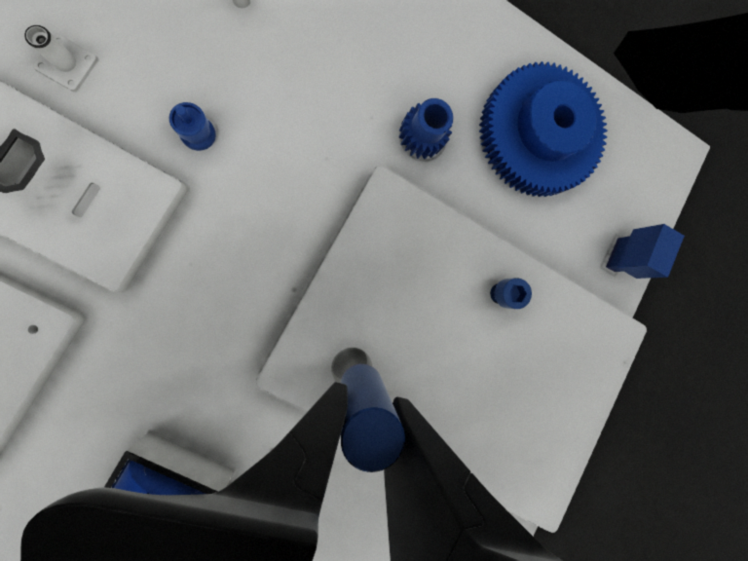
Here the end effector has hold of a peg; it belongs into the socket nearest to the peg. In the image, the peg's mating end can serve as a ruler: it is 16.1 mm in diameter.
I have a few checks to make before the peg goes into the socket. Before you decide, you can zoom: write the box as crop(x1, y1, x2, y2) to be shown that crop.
crop(280, 310, 440, 470)
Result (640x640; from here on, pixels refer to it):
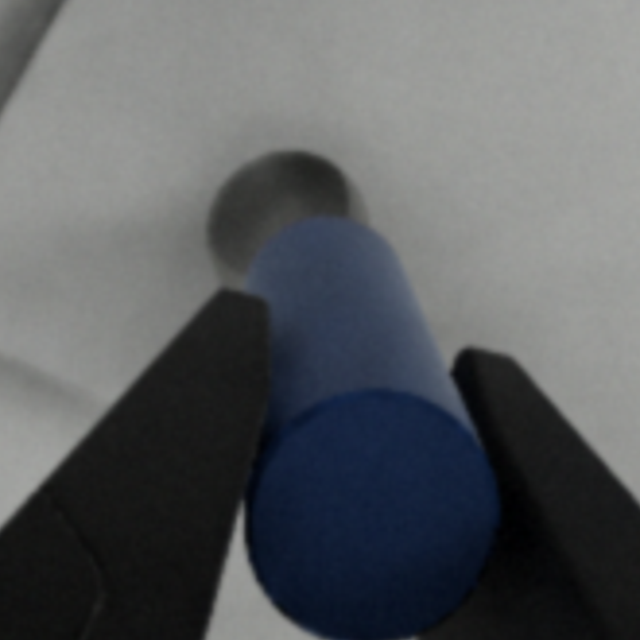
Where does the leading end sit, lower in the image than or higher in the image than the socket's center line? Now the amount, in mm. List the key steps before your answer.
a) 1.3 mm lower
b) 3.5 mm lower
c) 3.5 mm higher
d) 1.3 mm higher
Leading end at (325, 298), socket at (288, 232)
Gap along the axis ≈ 13.7 mm
Pushed straight in, it lands at (308, 265)
Its miss has a component of 34.1 px down in the image
Scale that way ≈ 9.63 px/mm
Offset = 34.1 / 9.63 = 3.5 mm
Answer: b
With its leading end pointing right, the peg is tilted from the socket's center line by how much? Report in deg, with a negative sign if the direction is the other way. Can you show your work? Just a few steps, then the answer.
Leading end at (325, 298)
30 mm back along its center line: (348, 407)
If it were straight, that would be at (378, 397)
The difference has a component of 29.3 px left
At about 13.15 px/mm, that's 29.3 / 13.15 = 2.2 mm
Its tail end leans asin(2.2 / 30) = 4° that way, so its leading end points right
Answer: 4
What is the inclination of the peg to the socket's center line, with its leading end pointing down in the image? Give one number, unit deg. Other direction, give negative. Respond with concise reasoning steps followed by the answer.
Leading end at (325, 298)
30 mm back along its center line: (348, 407)
If it were straight, that would be at (378, 397)
The difference has a component of 8.5 px down in the image
At about 13.42 px/mm, that's 8.5 / 13.42 = 0.6 mm
Its tail end leans asin(0.6 / 30) = 1° that way, so its leading end points up in the image
Answer: -1
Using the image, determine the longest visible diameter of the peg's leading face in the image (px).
170
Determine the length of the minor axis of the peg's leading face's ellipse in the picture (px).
165
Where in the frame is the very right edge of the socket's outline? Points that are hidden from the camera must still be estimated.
(368, 229)
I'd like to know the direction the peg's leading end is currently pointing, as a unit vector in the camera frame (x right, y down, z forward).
[-0.09, 0.01, 1.00]
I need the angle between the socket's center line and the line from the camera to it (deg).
13
